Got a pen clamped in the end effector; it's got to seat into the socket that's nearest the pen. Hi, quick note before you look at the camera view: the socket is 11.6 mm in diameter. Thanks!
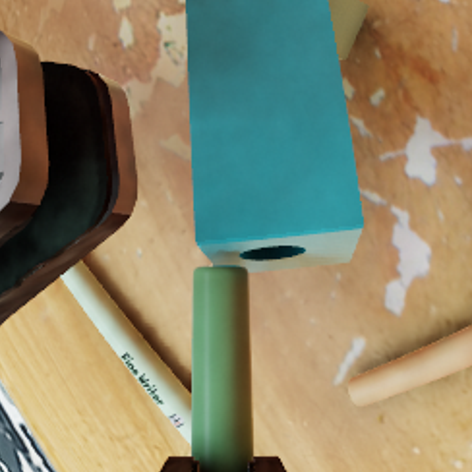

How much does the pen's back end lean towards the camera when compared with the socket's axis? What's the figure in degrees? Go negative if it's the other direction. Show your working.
If it were straight, the pen would be seen about 79° from end-on
It's seen about 88° from end-on
Its back end leans 88 - 79 = 9° further from the camera, so its leading end points nearer to the camera
=> -9
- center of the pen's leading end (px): [220, 266]
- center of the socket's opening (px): [272, 253]
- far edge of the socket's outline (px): [271, 259]
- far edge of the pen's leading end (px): [222, 267]
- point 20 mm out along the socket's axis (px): [282, 369]
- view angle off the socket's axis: 78°
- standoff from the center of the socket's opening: 2.1 mm
